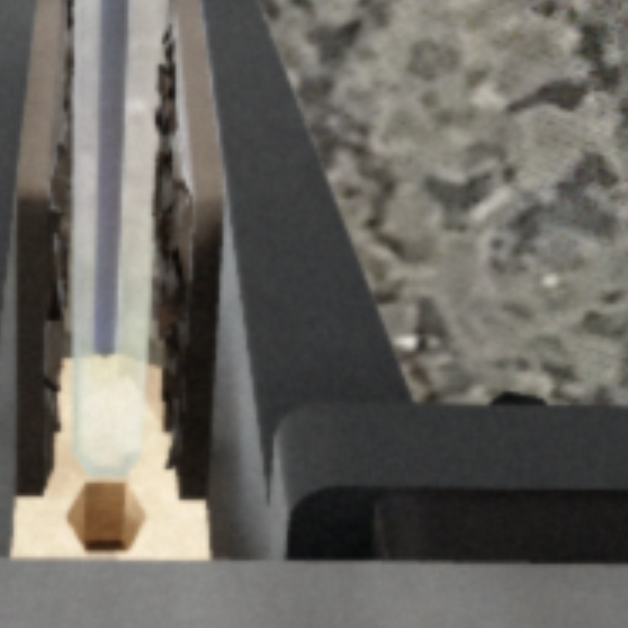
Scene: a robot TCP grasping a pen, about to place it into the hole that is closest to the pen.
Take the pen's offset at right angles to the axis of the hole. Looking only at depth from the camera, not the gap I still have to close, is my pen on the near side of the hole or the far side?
It's on the far side.
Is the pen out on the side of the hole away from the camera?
Yes
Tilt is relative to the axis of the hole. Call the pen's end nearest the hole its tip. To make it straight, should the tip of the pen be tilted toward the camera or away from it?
The tip should be tilted 9° away from the camera.
